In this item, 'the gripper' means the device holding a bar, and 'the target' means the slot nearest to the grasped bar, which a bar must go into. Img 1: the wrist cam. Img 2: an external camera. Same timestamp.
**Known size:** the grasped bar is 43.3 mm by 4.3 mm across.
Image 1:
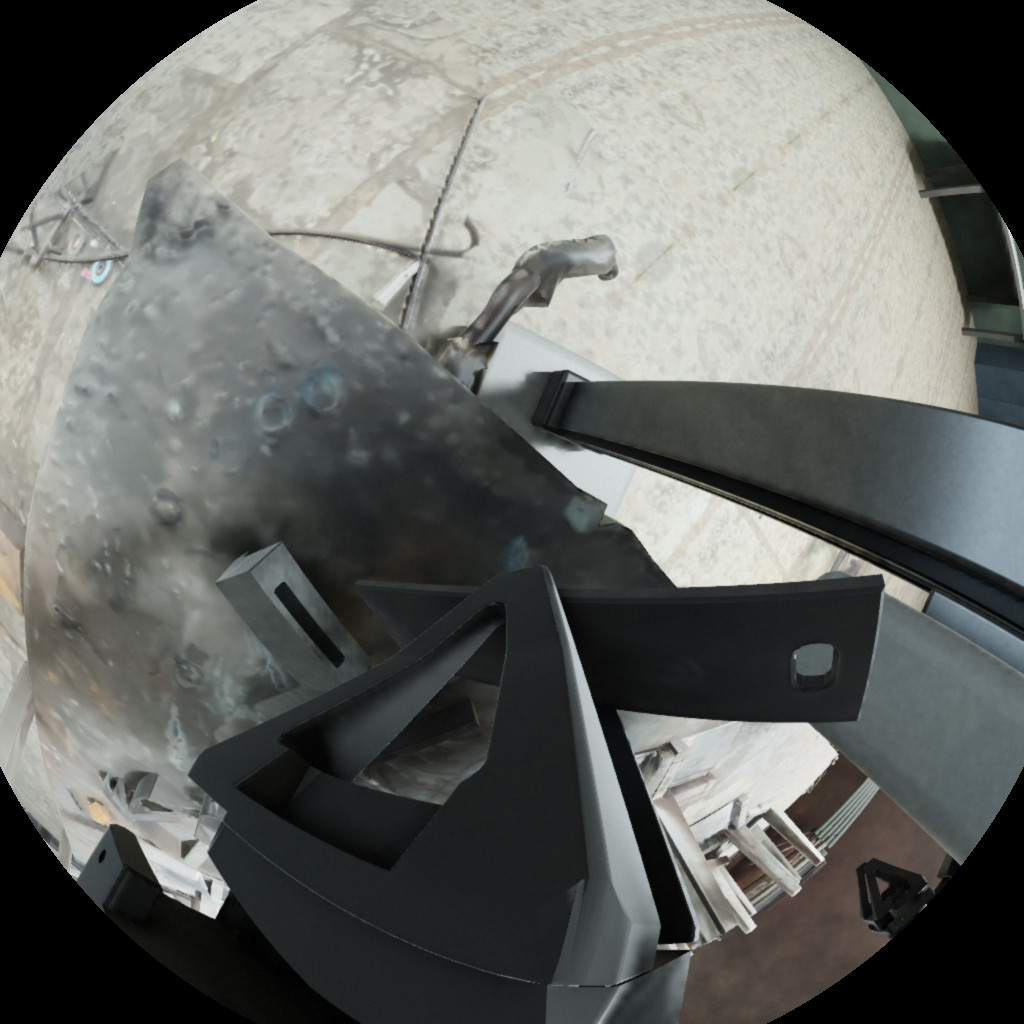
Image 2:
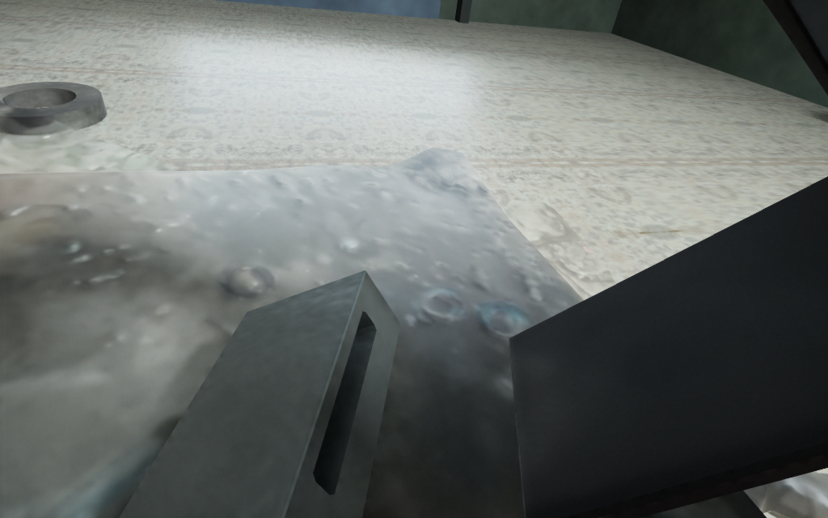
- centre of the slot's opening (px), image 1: (310, 627)
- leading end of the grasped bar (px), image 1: (386, 624)
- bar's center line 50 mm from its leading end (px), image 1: (473, 641)
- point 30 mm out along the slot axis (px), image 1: (351, 623)
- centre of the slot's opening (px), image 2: (350, 387)
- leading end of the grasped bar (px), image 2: (518, 422)
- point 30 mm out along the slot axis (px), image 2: (473, 356)
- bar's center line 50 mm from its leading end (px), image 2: (811, 303)
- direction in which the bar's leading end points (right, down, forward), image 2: [-0.74, 0.50, 0.45]
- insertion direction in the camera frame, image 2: [-0.89, 0.31, 0.34]
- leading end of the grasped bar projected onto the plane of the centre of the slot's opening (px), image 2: (363, 452)
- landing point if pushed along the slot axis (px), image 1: (335, 628)
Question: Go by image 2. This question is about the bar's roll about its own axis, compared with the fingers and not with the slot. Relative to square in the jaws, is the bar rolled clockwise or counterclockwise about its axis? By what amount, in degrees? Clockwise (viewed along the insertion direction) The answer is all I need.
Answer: clockwise, 1.6 deg
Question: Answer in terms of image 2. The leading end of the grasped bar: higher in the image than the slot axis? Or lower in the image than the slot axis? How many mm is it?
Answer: lower, 13.9 mm
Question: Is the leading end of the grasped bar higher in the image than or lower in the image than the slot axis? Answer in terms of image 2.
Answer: lower
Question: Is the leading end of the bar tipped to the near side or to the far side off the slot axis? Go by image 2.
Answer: far side
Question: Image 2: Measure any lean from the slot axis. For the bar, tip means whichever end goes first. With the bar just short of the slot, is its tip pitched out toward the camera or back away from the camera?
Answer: Back away from the camera
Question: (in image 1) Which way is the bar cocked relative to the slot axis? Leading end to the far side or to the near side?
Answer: far side
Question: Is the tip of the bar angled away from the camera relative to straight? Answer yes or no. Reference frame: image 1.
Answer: yes
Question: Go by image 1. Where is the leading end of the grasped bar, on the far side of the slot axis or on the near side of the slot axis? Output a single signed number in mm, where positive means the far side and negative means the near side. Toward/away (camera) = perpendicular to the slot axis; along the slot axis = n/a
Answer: 13.9
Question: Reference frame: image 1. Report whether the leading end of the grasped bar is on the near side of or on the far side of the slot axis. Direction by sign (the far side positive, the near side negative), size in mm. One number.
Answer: 13.9
